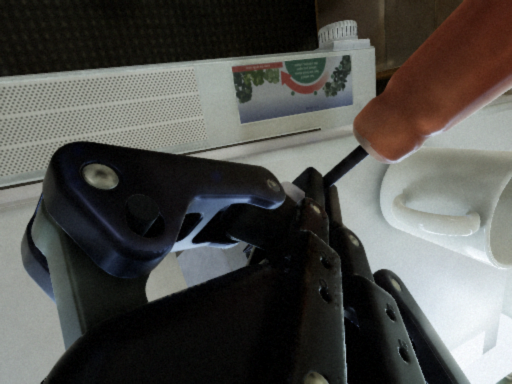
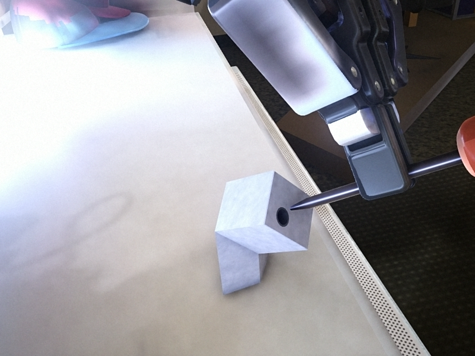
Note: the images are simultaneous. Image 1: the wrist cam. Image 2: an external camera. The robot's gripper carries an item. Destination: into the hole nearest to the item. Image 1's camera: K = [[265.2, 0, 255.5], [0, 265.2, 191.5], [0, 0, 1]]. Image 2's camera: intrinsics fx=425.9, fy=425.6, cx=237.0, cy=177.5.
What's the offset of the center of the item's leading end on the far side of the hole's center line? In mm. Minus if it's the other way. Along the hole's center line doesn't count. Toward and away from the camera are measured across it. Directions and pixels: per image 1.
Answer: -5
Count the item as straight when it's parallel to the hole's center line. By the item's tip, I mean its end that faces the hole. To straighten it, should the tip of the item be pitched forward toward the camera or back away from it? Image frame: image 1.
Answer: The tip should be pitched forward toward the camera.
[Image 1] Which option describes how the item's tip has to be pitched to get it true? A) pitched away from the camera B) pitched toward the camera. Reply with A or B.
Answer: B
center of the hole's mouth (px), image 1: (252, 257)
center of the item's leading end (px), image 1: (244, 251)
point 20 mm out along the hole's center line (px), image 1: (274, 238)
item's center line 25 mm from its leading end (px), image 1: (271, 228)
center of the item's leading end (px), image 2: (291, 208)
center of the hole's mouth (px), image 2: (282, 216)
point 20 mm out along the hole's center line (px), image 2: (314, 212)
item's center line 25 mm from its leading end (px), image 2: (330, 196)
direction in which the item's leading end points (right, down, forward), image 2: [-0.69, 0.29, 0.66]
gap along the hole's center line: 1 mm
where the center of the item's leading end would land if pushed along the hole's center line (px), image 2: (288, 208)
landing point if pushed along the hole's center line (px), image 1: (242, 252)
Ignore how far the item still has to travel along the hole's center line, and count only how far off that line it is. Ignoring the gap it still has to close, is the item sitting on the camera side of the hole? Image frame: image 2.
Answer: No
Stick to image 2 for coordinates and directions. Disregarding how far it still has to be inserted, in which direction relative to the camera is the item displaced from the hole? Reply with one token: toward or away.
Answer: away
